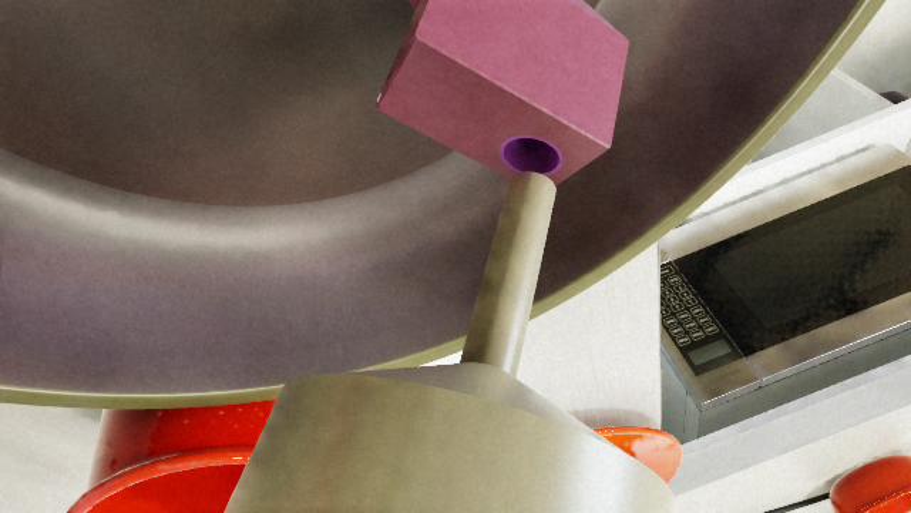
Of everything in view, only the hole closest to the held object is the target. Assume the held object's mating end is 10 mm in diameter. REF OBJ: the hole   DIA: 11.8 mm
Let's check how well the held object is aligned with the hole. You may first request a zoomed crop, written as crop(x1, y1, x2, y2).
crop(380, 80, 660, 360)
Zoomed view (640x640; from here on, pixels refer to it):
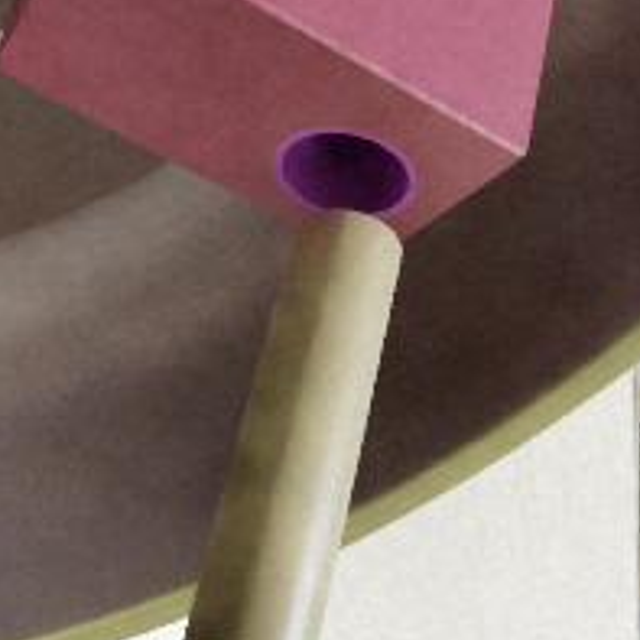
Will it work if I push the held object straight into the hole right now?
Not yet. Tilt the held object's rear end 6.8 deg farther from the camera, pivoting on its leading end. Shift the held object 1.8 mm left and 3.9 mm closer to the camera. Then push it straight in.
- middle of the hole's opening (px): (344, 175)
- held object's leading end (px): (347, 247)
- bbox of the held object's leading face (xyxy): [293, 209, 401, 282]
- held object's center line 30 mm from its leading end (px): (278, 528)
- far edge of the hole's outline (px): (335, 212)
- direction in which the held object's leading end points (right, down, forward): [0.26, -0.81, 0.52]
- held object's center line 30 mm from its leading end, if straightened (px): (274, 545)
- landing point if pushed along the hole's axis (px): (357, 204)
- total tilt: 6.8 deg
